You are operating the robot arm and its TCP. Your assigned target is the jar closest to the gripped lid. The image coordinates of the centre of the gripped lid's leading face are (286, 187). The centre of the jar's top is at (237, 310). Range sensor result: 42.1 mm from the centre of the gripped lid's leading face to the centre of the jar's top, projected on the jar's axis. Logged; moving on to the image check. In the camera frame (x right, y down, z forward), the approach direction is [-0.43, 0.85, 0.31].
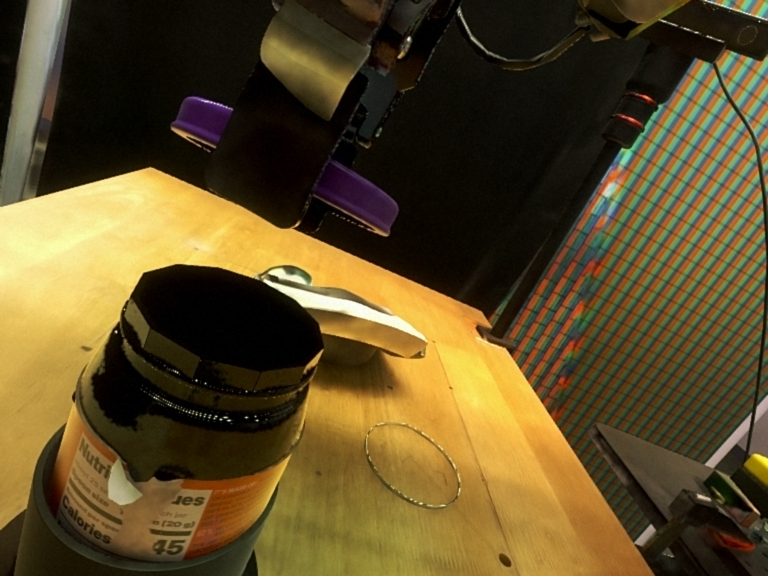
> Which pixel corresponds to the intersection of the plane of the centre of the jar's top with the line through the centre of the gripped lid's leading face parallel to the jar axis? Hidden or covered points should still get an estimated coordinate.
(238, 307)
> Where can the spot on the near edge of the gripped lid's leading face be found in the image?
(290, 183)
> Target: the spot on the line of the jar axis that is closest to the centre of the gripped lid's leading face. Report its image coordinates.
(285, 189)
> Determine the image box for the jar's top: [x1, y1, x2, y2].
[132, 264, 324, 370]
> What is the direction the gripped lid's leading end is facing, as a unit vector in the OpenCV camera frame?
[-0.43, 0.90, 0.07]
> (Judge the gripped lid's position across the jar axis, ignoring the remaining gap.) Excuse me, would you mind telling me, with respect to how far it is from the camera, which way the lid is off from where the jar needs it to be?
Too far from the camera
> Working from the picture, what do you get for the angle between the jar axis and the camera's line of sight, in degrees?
62
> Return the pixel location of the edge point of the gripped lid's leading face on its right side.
(385, 236)
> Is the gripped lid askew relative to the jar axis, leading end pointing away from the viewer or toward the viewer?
toward
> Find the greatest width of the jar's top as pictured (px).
198
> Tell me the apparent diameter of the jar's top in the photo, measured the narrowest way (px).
92
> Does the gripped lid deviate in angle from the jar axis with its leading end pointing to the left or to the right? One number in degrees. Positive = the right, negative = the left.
-3
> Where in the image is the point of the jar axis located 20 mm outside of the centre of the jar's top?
(258, 255)
